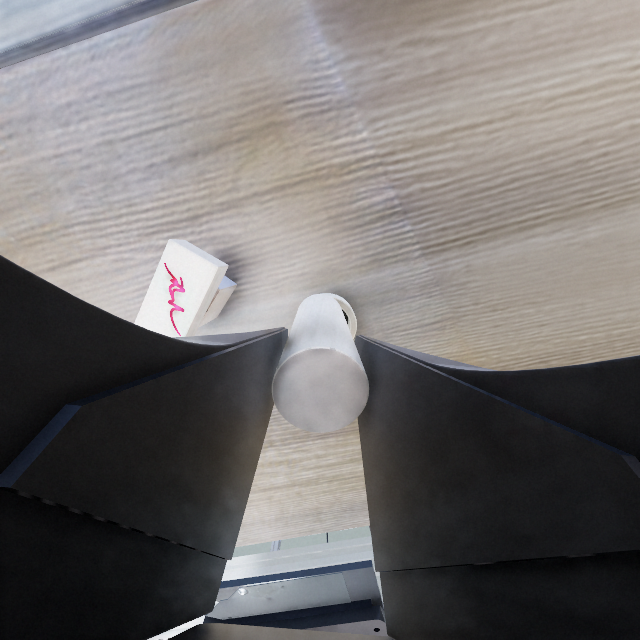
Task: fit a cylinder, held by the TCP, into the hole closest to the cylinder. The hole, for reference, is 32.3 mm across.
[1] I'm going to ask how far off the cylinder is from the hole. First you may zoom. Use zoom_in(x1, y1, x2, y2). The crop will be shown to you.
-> zoom_in(190, 260, 370, 440)
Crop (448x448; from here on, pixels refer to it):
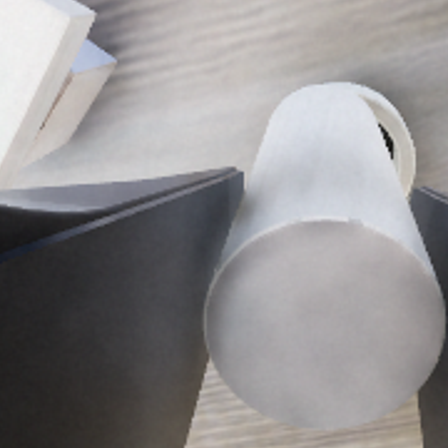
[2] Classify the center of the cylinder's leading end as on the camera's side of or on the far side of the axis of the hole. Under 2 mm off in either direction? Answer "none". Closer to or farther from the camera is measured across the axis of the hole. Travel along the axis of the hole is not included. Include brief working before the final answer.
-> Leading end at [323, 140], hole at [338, 166]
Gap along the axis ≈ 4.3 mm
Pushed straight in, it lands at [323, 136]
Its miss has a component of 29.6 px towards the camera
Scale that way ≈ 3.53 px/mm
Offset = 29.6 / 3.53 = 8.4 mm
Final answer: camera's side
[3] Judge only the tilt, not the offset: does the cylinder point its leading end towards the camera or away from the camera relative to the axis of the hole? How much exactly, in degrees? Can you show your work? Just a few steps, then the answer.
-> If it were straight, the cylinder would be seen about 14° from end-on
It's seen about 15° from end-on
Its tail end leans 15 - 14 = 1° away from the camera, so its leading end points towards the camera
Final answer: 1 degree towards
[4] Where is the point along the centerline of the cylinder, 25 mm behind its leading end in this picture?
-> [323, 168]
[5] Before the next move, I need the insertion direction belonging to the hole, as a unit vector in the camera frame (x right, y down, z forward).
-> [0.02, -0.26, 0.96]
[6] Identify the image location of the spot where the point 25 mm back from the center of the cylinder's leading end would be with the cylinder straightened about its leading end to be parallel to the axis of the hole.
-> [321, 167]
